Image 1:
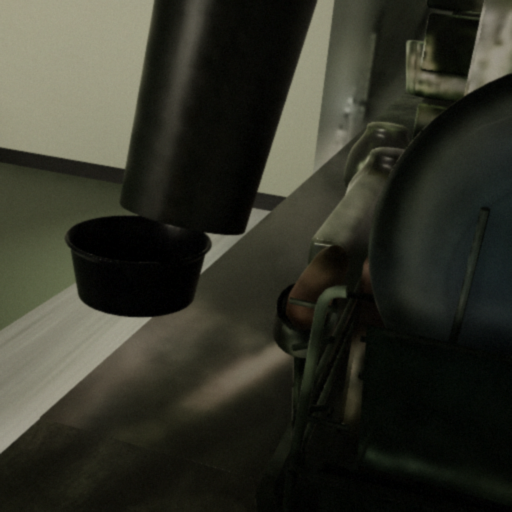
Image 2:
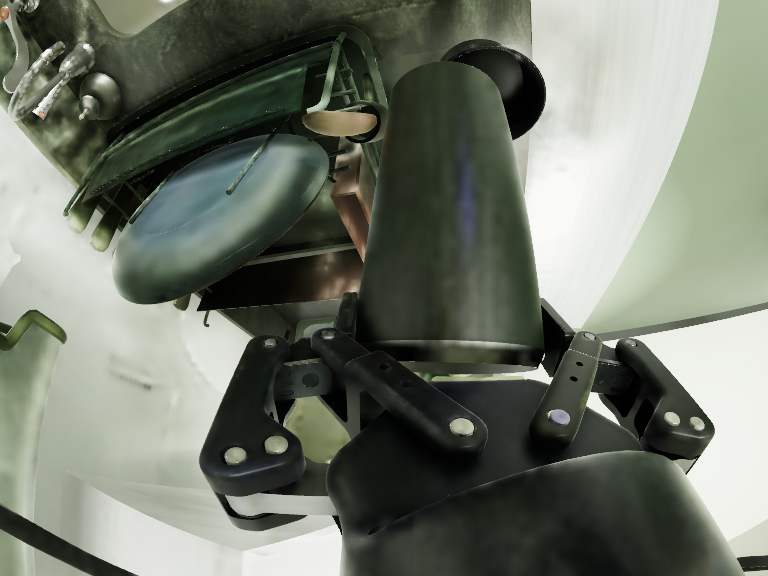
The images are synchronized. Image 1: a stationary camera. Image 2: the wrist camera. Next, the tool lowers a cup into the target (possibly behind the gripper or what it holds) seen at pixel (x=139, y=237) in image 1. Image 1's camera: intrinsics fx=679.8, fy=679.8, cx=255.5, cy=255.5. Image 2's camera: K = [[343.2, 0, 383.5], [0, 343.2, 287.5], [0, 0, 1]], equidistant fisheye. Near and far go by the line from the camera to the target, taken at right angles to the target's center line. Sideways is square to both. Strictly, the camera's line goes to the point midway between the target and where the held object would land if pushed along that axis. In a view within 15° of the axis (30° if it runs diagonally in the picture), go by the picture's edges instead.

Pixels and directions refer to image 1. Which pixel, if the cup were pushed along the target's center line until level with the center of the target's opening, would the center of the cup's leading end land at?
(180, 254)

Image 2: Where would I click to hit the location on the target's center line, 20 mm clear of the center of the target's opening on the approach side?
(495, 114)

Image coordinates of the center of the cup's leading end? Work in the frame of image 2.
(445, 104)

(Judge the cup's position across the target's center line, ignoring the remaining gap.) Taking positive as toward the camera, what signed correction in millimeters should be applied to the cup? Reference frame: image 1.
-25.0 mm

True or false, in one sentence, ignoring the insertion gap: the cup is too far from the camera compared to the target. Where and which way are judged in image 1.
False, it is not too far from the camera.

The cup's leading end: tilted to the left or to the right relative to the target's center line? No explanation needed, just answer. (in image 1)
Left

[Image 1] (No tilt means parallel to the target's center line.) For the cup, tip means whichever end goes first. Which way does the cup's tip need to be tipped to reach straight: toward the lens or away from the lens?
Away from the lens, by 9°.

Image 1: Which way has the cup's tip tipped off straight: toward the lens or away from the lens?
Toward the lens, by 9°.

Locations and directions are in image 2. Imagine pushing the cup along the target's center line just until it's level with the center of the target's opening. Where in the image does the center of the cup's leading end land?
(442, 89)

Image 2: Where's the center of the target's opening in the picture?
(488, 100)

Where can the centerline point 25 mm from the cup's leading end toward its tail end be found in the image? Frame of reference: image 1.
(192, 173)

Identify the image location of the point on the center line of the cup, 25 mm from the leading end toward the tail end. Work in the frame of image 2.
(447, 132)

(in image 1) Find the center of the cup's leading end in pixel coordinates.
(182, 217)

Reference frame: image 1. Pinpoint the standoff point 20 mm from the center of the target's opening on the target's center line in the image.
(140, 205)

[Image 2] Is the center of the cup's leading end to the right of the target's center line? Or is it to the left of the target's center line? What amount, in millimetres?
Left, 28.8 mm
